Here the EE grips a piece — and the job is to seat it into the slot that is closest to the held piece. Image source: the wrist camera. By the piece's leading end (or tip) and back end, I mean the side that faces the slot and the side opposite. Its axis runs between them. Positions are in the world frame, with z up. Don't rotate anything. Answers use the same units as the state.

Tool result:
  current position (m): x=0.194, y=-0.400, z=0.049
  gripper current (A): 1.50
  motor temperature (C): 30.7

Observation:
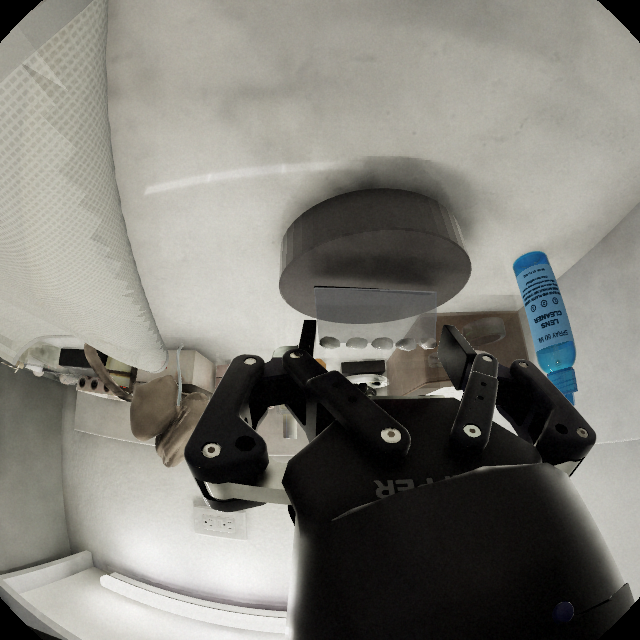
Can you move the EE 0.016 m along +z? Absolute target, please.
x=0.194, y=-0.400, z=0.065
